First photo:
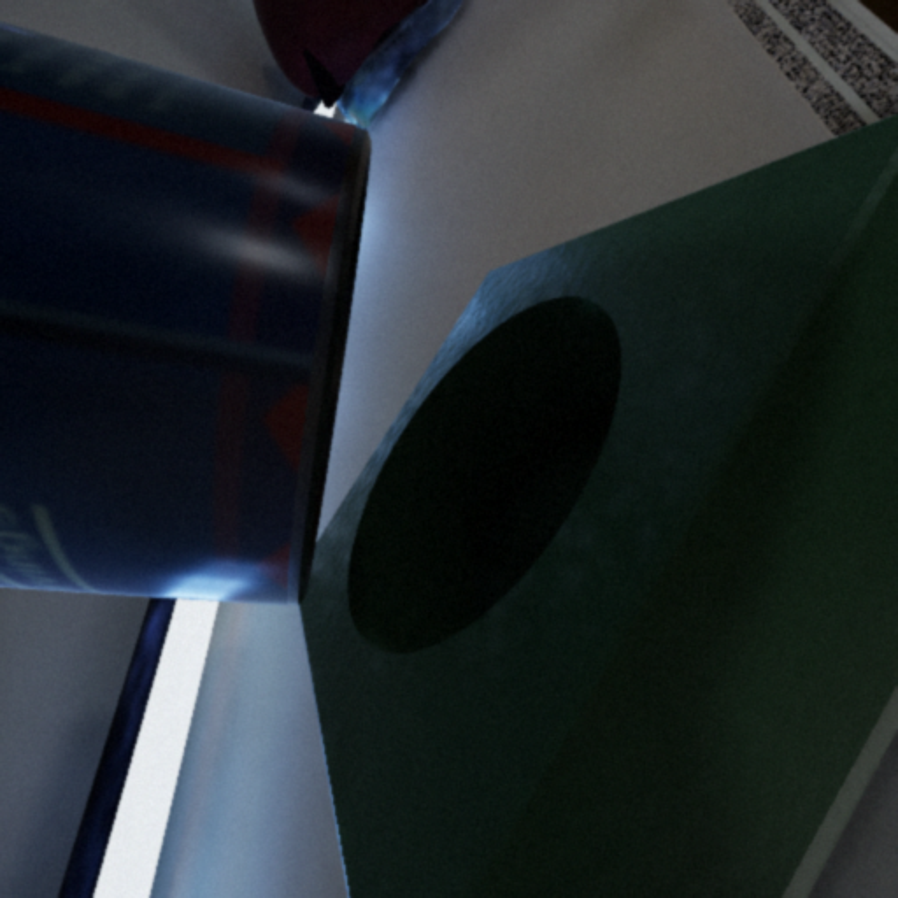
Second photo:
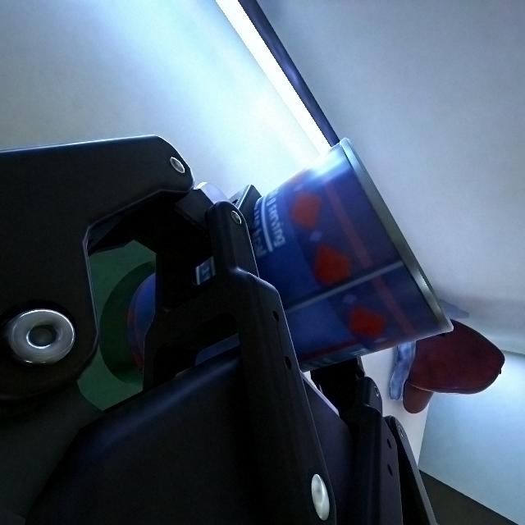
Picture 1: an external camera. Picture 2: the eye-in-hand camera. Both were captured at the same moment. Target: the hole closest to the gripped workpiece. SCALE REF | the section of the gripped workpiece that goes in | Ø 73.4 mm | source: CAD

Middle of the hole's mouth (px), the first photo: (456, 456)
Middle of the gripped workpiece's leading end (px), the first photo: (338, 380)
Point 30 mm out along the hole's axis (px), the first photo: (327, 371)
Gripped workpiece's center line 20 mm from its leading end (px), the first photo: (212, 359)
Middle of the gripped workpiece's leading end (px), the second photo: (190, 329)
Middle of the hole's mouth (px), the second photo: (164, 320)
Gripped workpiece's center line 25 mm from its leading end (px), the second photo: (222, 314)
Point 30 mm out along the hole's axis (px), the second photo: (198, 327)
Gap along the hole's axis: 28.1 mm
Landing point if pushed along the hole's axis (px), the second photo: (158, 323)
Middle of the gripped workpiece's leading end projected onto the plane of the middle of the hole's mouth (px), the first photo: (462, 462)

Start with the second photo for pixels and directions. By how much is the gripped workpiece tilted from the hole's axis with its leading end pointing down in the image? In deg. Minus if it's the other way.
+25

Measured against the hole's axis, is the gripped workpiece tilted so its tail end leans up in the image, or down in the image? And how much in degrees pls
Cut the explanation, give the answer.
25° up

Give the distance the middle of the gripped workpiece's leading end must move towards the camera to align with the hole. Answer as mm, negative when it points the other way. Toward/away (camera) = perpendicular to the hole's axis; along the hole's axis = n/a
-3.4

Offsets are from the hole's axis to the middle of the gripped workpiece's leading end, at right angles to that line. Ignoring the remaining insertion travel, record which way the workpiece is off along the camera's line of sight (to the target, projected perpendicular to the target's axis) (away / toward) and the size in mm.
Toward, 3.4 mm

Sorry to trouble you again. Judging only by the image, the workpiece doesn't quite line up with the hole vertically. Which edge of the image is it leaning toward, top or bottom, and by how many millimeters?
Bottom, 2.0 mm
